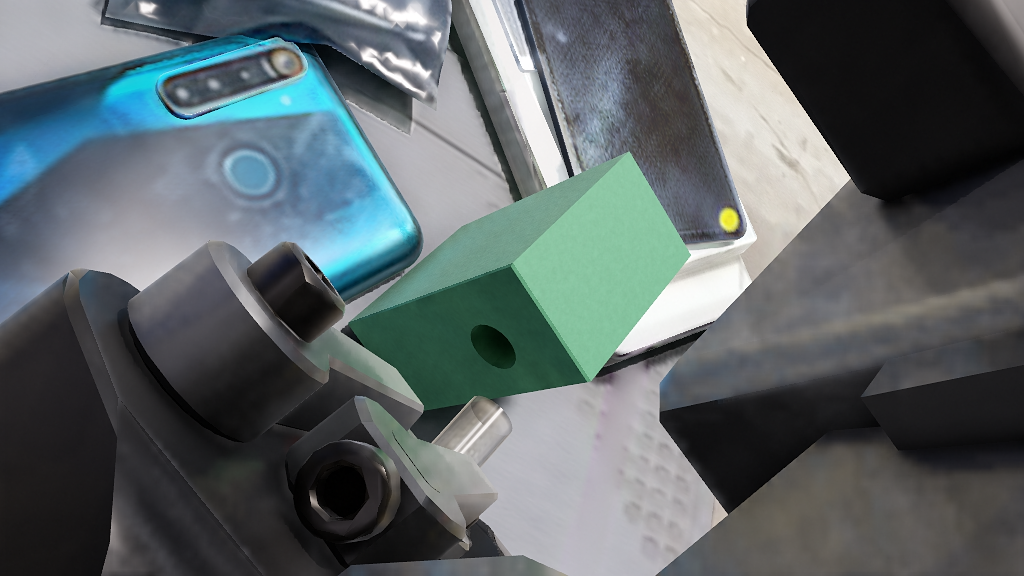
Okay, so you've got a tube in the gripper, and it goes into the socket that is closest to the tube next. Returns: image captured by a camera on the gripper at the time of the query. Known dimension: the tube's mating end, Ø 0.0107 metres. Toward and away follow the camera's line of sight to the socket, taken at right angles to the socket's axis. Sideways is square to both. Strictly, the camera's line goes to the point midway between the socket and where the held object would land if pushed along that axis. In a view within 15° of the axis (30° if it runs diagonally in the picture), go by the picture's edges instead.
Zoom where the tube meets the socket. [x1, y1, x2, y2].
[440, 280, 630, 470]
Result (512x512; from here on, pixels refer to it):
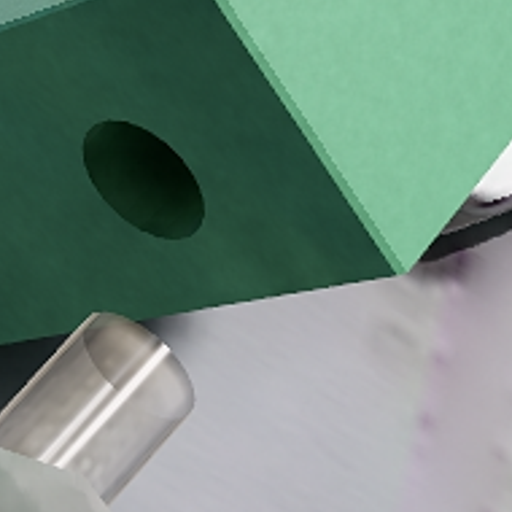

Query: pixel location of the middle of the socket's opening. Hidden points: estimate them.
(142, 180)

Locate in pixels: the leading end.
(138, 366)

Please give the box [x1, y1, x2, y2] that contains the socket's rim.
[83, 120, 204, 239]

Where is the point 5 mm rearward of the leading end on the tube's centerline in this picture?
(98, 410)

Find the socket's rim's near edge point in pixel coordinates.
(171, 147)

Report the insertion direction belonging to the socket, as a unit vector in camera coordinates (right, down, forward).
[0.55, -0.55, 0.62]

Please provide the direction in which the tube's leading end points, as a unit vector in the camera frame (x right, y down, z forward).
[0.58, -0.57, 0.58]

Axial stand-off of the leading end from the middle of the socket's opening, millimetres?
13 mm

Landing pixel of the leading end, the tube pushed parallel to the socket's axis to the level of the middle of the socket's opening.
(232, 258)

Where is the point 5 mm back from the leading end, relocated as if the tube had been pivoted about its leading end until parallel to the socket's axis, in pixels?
(100, 409)

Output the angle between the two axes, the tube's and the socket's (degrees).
3°
